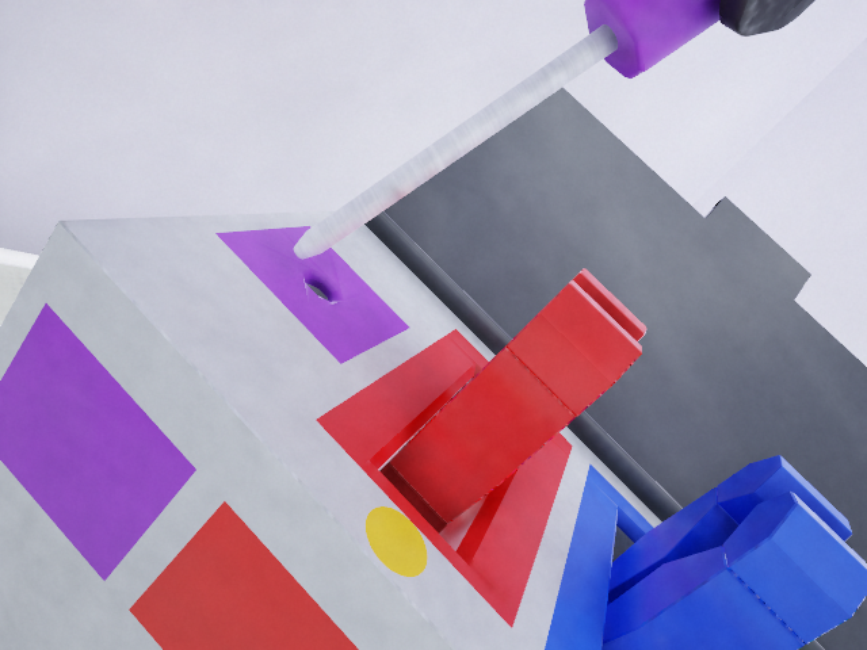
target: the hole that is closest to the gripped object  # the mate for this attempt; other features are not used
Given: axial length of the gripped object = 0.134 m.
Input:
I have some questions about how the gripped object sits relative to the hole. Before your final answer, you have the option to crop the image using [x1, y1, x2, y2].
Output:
[210, 150, 480, 420]
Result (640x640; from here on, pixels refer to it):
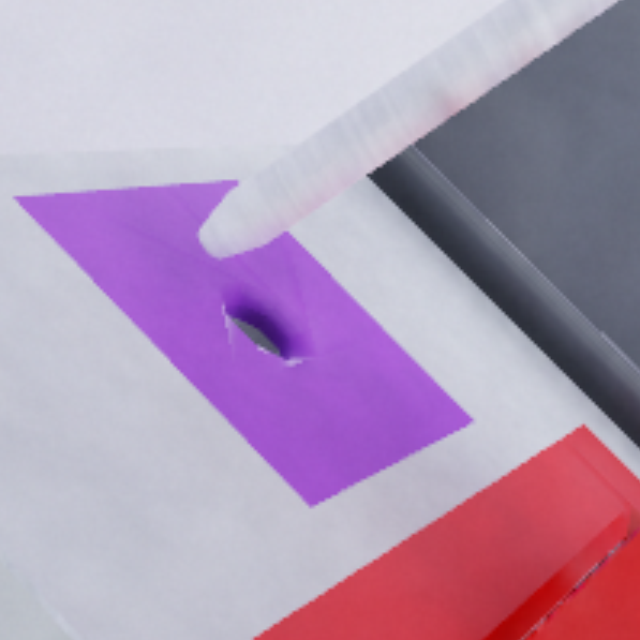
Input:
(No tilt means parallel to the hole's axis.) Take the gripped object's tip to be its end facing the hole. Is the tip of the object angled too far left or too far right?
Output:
Too far left
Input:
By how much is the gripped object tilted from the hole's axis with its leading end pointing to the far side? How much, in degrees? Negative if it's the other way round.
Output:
-14
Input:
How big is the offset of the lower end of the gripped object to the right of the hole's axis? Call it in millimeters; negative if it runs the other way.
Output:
-7.7
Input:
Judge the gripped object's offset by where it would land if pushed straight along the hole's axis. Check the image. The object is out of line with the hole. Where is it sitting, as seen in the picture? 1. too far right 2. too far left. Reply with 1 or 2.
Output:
2
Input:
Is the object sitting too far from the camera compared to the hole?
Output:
No
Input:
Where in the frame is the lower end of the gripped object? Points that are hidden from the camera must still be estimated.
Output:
[206, 246]
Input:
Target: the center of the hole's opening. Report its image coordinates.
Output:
[268, 321]
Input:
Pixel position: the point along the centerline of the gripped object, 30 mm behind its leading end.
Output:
[516, 31]
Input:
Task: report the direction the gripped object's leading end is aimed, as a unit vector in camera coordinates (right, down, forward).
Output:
[-0.83, 0.56, 0.07]
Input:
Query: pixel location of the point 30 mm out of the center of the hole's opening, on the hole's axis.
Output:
[481, 55]
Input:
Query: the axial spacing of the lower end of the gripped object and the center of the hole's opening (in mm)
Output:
5.5 mm
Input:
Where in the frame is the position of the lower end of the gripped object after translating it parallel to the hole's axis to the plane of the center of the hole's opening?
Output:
[169, 296]
